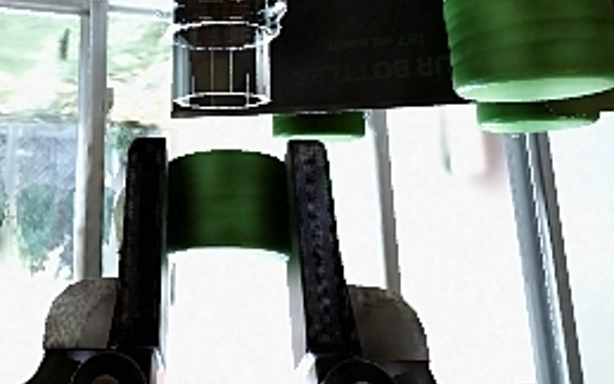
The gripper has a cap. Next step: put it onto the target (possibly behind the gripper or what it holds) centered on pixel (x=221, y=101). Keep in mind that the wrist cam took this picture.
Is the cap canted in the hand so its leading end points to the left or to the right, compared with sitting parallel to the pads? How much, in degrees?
0°
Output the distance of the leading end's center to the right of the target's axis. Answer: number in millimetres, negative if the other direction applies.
1
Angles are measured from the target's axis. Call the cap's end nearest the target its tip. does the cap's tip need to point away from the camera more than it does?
no
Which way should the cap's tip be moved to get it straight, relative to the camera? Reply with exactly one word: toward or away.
toward
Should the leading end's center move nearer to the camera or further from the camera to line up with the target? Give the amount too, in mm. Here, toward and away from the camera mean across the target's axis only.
Hard to tell from this view: somewhere between 11 mm nearer and 2 mm further. I'd look again from closer, or from another side.
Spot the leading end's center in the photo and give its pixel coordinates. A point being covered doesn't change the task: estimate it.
(226, 168)
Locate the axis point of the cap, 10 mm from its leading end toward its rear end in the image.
(227, 218)
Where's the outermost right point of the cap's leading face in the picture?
(290, 168)
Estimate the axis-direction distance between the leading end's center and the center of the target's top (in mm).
14
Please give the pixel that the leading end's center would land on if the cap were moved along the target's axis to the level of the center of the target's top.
(224, 101)
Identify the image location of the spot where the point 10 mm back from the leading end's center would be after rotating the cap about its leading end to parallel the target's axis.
(227, 219)
